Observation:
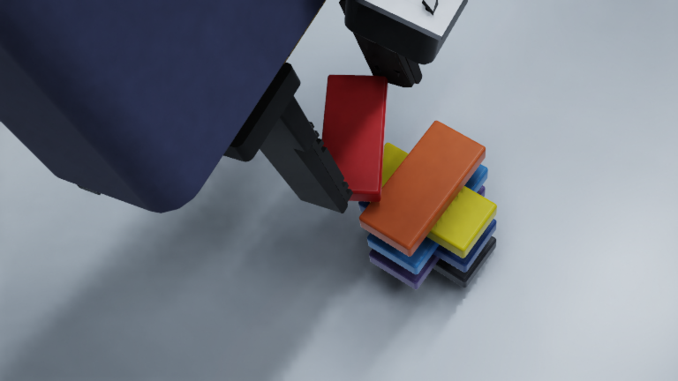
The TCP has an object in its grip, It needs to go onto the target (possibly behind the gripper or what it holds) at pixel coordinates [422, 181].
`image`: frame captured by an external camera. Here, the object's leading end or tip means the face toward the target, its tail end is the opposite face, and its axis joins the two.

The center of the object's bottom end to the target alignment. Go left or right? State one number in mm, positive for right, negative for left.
19.7

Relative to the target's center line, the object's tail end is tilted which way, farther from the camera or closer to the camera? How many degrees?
closer, 1.4 degrees

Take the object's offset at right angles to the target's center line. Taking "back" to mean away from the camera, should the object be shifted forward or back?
forward

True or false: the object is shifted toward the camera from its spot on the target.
False

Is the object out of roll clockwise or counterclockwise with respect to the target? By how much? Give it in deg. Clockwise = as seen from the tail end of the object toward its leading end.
counterclockwise, 32.3 degrees

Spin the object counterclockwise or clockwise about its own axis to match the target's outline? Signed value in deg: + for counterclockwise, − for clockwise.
-32.3
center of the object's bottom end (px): (354, 141)
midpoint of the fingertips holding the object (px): (362, 136)
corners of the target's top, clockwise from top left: (435, 117), (487, 146), (409, 250), (356, 217)
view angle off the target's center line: 28.2 degrees
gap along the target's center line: 1.7 mm
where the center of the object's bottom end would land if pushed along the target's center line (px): (354, 144)
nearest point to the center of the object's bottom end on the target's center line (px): (422, 179)
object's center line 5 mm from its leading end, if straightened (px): (352, 133)
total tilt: 2.6 degrees
